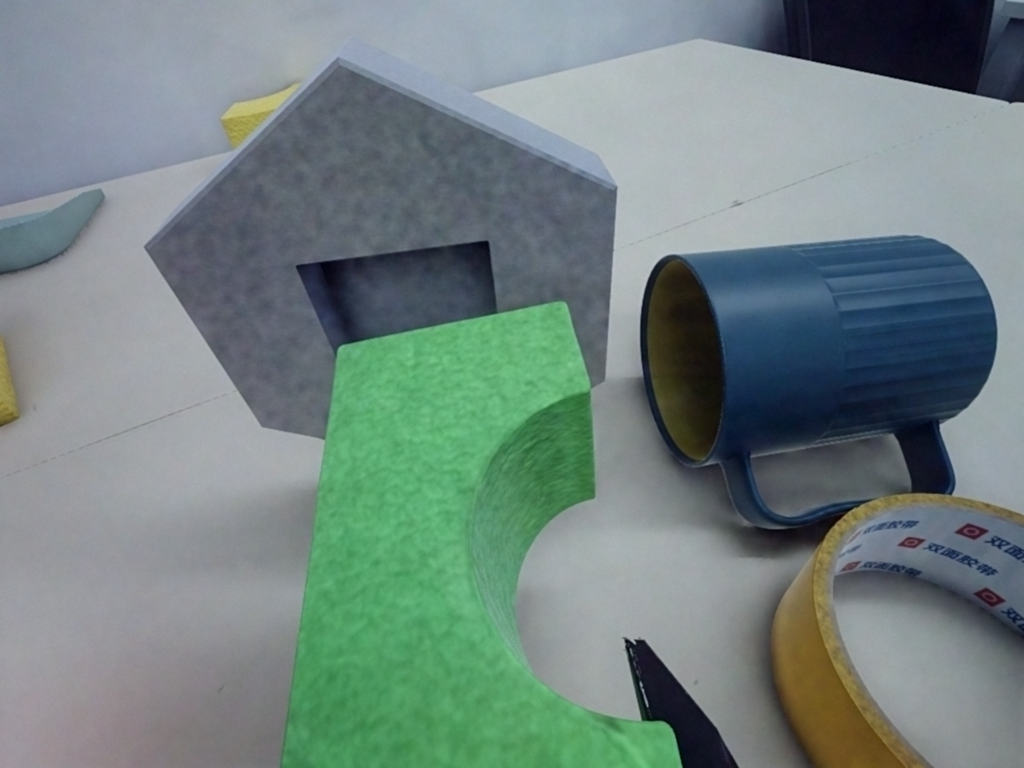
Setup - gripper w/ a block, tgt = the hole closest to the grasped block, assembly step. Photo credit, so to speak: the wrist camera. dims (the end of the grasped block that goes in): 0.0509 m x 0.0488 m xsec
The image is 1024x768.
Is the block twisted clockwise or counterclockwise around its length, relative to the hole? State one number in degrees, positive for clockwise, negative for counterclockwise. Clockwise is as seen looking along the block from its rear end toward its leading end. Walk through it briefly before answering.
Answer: Across its leading end, its midline runs from [379, 406] to [573, 369]
Matched to the hole, that would run from [376, 400] to [573, 375]
So it's rolled about 6° counterclockwise
Answer: -6
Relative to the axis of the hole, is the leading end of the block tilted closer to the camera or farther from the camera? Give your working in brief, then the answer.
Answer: Leading end at [475, 388]
50 mm back along its center line: [491, 593]
If it were straight, that would be at [490, 580]
The difference has a component of 16.5 px farther from the camera
At about 2.42 px/mm, that's 16.5 / 2.42 = 6.8 mm
Its rear end leans asin(6.8 / 50) = 8° that way, so its leading end points closer to the camera
Answer: Closer
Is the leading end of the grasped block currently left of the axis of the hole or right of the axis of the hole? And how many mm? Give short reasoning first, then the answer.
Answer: Leading end at [475, 388], hole at [412, 326]
Gap along the axis ≈ 31.6 mm
Pushed straight in, it lands at [469, 314]
Its miss has a component of 56.8 px right
Scale that way ≈ 3.39 px/mm
Offset = 56.8 / 3.39 = 16.8 mm
Answer: 16.8 mm right
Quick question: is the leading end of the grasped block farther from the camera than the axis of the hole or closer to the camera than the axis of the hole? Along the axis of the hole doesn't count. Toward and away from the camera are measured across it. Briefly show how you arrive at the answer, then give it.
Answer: Leading end at [475, 388], hole at [412, 326]
Gap along the axis ≈ 31.6 mm
Pushed straight in, it lands at [469, 314]
Its miss has a component of 12.5 px closer to the camera
Scale that way ≈ 2.72 px/mm
Offset = 12.5 / 2.72 = 4.6 mm
Answer: Closer
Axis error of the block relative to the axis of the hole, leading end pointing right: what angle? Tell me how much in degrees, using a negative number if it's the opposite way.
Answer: -1
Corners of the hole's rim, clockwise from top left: [294, 265], [488, 240], [505, 374], [351, 395]
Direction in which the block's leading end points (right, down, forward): [-0.11, -0.78, 0.61]
